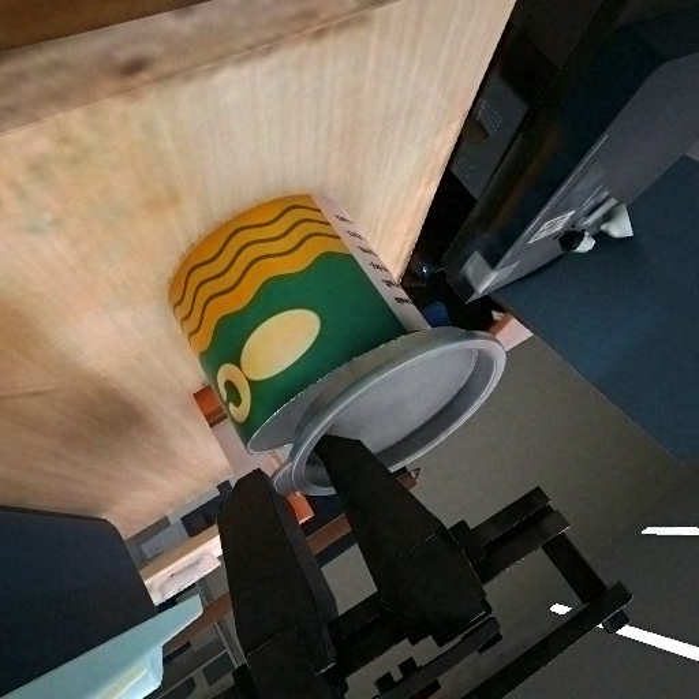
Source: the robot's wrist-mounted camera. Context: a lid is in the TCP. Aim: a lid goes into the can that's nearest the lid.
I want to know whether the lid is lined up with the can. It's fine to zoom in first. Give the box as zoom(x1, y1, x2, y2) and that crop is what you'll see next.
zoom(150, 210, 550, 610)
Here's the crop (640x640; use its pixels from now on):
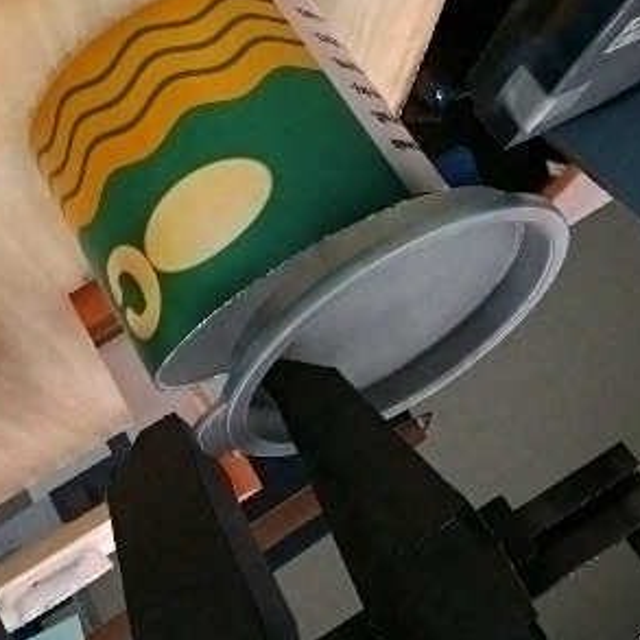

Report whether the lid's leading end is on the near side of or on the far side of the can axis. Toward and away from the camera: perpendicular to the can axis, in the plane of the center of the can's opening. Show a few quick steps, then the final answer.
Leading end at (380, 304), can at (310, 295)
Gap along the axis ≈ 9.3 mm
Pushed straight in, it lands at (351, 261)
Its miss has a component of 6.4 px to the near side
Scale that way ≈ 1.1 px/mm
Offset = 6.4 / 1.1 = 5.8 mm
Answer: Near side

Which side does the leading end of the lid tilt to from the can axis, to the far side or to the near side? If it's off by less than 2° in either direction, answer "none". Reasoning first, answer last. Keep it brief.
If it were straight, the lid would be seen about 82° from end-on
It's seen about 67° from end-on
Its back end leans 82 - 67 = 15° to the near side, so its leading end points to the far side
Answer: Far side

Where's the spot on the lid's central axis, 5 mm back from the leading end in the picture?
(394, 327)

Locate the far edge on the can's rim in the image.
(329, 316)

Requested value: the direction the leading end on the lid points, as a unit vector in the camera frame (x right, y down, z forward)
[-0.47, -0.72, 0.51]

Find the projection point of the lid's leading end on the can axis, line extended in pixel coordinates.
(337, 338)
